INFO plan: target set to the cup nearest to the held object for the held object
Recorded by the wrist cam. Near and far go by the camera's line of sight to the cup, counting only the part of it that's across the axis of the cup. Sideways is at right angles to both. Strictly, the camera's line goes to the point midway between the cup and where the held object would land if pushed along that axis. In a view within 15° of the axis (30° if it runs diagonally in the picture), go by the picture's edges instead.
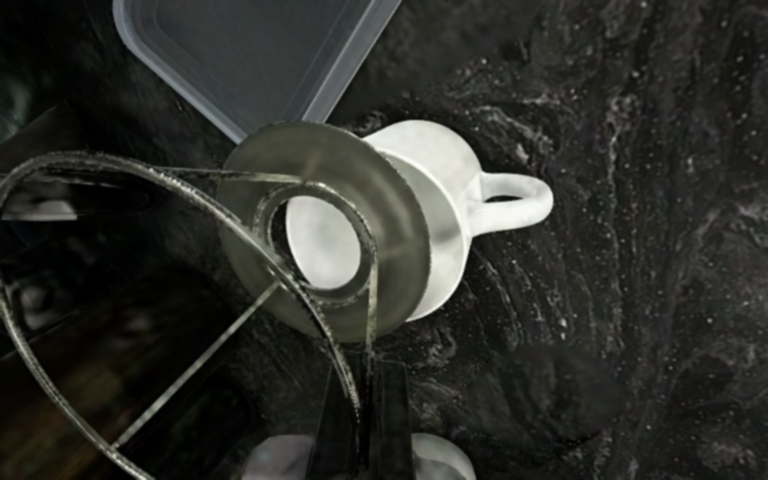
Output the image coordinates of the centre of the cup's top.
(369,243)

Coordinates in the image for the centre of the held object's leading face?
(315,243)

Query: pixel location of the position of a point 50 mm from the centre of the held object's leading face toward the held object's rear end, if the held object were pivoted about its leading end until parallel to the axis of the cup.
(238,311)

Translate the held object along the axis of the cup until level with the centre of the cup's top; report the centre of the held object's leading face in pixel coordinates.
(319,239)

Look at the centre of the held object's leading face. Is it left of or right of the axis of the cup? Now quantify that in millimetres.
left, 16 mm

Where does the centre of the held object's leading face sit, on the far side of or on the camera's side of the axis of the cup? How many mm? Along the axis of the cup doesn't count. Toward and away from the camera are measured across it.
far side, 17 mm

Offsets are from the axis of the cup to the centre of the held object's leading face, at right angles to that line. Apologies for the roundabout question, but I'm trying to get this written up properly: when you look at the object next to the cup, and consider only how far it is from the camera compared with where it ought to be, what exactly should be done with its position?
Move it closer to the camera

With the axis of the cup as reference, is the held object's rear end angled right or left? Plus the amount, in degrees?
left, 1°
